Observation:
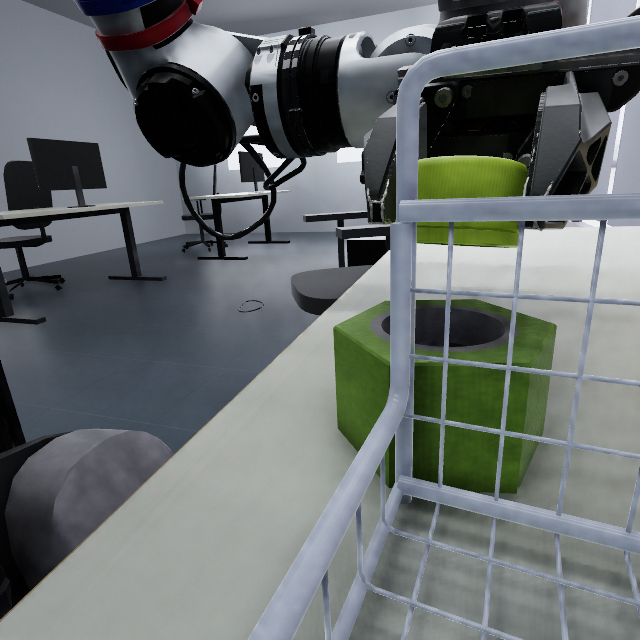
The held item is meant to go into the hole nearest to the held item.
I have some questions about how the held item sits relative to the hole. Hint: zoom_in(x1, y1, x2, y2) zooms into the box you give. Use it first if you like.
zoom_in(290, 90, 620, 420)
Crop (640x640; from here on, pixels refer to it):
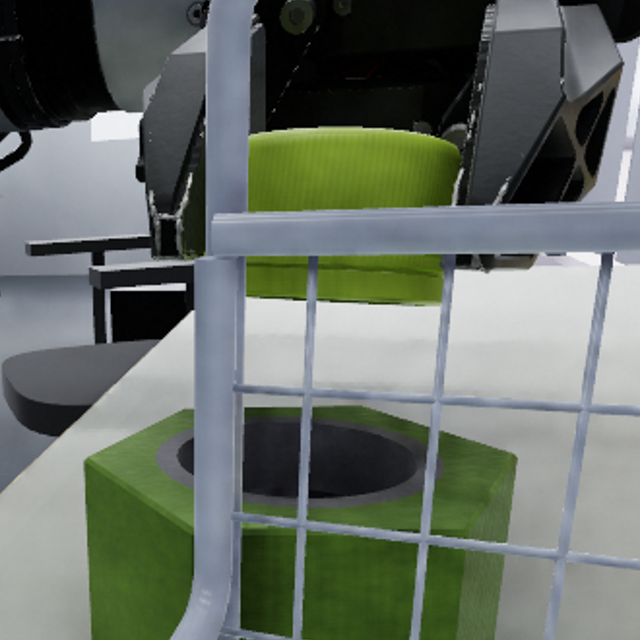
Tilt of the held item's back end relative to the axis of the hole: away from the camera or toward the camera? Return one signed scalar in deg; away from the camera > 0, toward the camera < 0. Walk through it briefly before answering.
If it were straight, the held item would be seen about 81° from end-on
It's seen about 91° from end-on
Its back end leans 91 - 81 = 10° away from the camera, so its leading end points toward the camera
Answer: 10
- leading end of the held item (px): [318, 300]
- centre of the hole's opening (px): [293, 455]
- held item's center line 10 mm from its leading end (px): [327, 218]
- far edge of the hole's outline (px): [295, 422]
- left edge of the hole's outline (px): [178, 450]
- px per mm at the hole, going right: 7.6
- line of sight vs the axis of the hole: 71°
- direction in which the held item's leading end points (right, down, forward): [-0.06, 0.98, 0.18]
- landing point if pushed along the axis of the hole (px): [310, 458]
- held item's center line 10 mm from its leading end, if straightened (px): [321, 218]
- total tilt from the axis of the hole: 10°
